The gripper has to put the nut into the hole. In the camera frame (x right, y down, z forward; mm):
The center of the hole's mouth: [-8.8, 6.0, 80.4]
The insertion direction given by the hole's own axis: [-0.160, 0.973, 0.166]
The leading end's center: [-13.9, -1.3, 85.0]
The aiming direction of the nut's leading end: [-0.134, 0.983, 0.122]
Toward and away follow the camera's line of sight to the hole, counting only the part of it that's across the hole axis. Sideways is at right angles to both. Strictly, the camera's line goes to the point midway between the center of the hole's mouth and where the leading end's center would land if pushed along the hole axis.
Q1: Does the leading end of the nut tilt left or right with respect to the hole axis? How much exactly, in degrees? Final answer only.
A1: 1° right
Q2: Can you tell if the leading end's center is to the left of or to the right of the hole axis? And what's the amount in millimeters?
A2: 5 mm left
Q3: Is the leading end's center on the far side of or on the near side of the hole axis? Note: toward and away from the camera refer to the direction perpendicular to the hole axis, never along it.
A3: far side
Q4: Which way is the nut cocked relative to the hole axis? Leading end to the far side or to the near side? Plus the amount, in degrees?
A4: 3° to the near side
